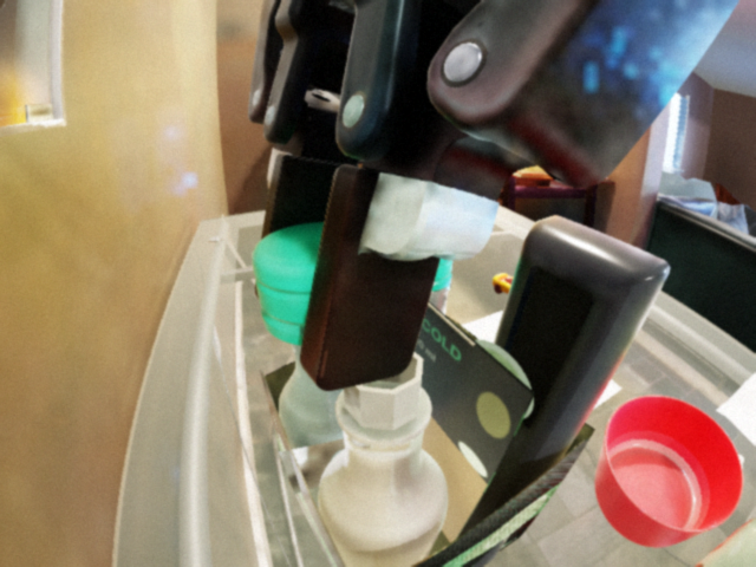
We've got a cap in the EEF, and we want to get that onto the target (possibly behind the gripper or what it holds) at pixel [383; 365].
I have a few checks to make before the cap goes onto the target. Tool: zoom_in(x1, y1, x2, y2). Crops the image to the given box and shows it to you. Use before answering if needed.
zoom_in(170, 170, 500, 500)
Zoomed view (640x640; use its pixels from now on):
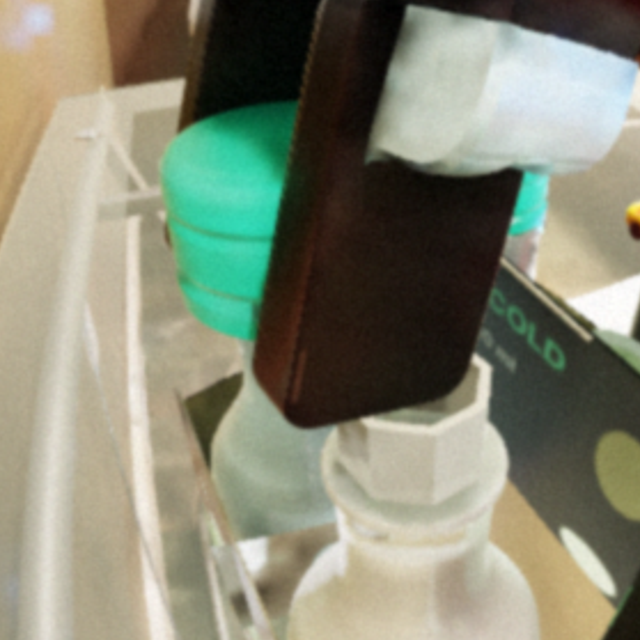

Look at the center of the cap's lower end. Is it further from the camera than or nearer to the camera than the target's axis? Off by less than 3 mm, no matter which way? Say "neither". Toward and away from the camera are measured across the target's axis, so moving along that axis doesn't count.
neither

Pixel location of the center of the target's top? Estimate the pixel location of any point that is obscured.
(414, 378)

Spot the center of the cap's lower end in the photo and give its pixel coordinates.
(292, 275)

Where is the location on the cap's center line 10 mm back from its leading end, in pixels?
(284, 194)

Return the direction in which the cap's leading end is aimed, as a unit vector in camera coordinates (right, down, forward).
[0.02, 0.88, 0.47]

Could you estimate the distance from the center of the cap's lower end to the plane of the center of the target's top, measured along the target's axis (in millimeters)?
17

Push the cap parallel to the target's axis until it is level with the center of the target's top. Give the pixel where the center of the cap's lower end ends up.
(305, 387)
